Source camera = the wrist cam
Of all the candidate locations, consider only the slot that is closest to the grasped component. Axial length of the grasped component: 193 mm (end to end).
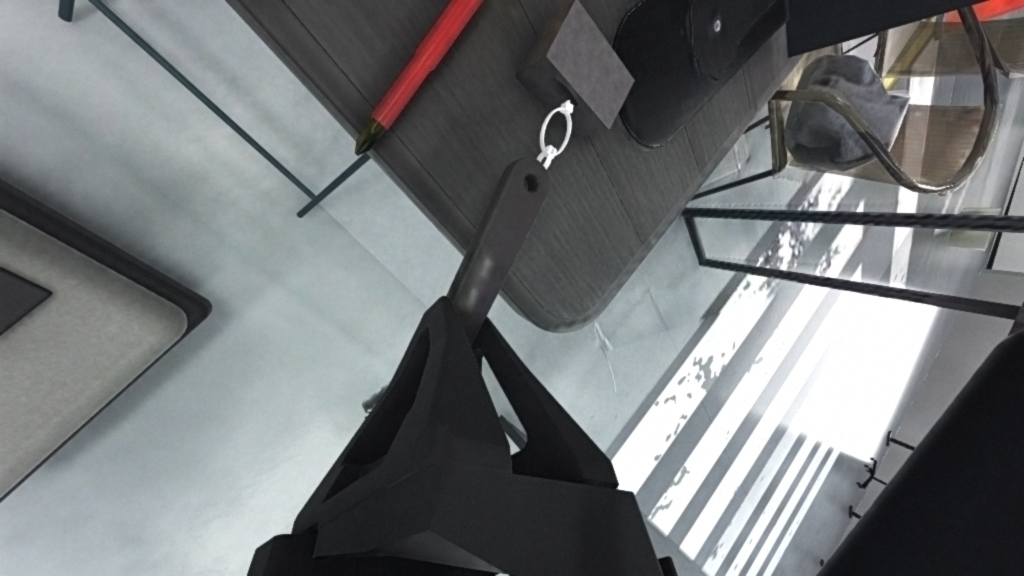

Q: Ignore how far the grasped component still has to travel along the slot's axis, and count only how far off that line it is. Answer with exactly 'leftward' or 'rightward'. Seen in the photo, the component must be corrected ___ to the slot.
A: leftward

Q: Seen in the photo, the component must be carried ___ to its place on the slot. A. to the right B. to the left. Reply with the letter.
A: B

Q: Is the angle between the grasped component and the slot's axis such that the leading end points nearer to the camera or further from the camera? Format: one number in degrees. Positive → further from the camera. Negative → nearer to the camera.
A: +4.7

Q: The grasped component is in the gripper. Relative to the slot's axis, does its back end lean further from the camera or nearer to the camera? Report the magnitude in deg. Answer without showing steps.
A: nearer, 4.7 deg

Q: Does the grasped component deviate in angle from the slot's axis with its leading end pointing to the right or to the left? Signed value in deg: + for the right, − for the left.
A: -2.0

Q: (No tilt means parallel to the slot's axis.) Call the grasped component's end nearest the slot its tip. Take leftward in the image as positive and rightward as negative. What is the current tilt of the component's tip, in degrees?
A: 2.0°

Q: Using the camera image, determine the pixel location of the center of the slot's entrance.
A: [563, 92]

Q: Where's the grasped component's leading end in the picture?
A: [569, 102]

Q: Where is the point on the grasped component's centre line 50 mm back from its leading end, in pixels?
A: [526, 194]

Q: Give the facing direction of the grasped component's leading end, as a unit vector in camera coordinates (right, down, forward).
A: [0.41, -0.90, 0.11]

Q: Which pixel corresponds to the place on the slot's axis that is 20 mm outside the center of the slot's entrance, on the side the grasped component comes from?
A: [544, 129]

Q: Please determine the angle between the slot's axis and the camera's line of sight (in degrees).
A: 56.7 deg

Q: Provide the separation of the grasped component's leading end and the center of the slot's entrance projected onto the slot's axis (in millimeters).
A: 3 mm

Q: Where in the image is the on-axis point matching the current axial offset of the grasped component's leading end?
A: [561, 98]

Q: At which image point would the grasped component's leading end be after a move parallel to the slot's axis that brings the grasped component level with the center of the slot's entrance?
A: [572, 97]
